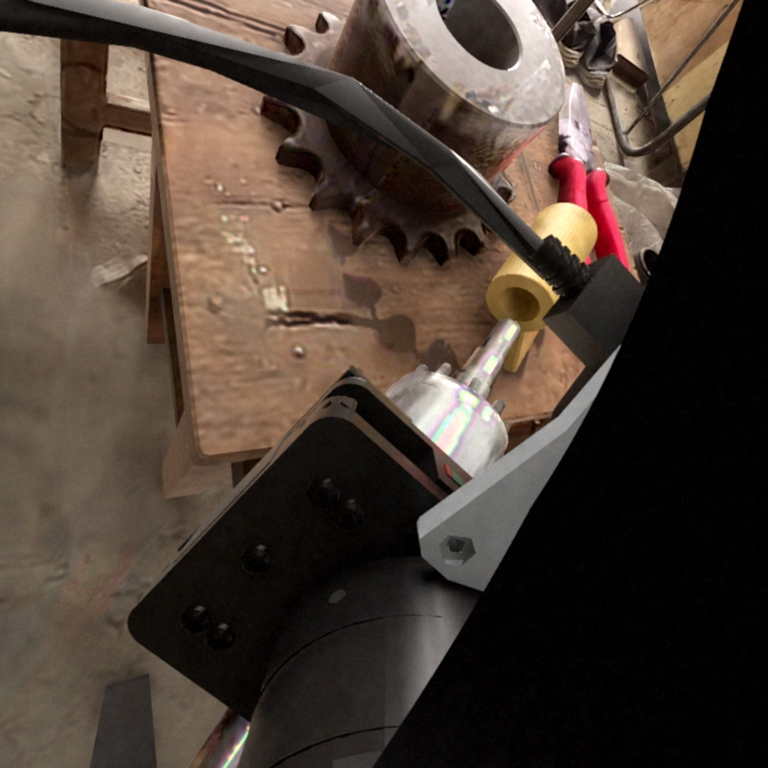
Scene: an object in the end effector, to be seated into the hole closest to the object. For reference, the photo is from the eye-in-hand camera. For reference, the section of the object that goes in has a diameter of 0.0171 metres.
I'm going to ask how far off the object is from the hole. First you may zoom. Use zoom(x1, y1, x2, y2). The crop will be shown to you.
zoom(390, 250, 560, 420)
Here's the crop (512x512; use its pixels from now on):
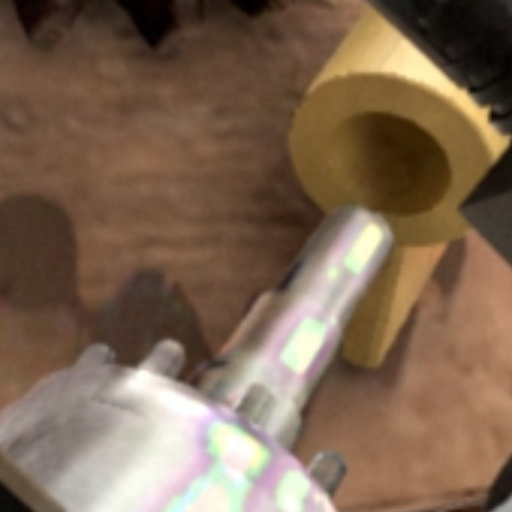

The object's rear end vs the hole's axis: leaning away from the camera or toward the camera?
Away

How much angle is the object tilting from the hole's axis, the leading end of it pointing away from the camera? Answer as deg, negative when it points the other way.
-3.4

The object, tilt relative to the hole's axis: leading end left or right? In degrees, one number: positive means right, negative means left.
1.4

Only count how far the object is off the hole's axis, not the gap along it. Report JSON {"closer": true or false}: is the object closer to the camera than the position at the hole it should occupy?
{"closer": false}

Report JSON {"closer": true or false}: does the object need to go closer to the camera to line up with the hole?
{"closer": true}

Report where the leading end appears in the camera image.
[361, 230]

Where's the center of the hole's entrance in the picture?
[387, 164]

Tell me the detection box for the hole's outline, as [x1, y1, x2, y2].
[326, 111, 451, 215]

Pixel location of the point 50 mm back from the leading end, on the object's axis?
[204, 465]

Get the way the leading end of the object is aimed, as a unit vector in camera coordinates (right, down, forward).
[0.55, -0.71, 0.44]

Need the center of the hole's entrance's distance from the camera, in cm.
22.3 cm

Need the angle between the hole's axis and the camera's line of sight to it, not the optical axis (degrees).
43.6°

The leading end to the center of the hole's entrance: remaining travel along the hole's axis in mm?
6 mm

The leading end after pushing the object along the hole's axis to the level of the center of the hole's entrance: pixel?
[376, 207]

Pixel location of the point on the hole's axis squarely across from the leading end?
[373, 188]

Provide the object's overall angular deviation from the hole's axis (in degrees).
3.7°
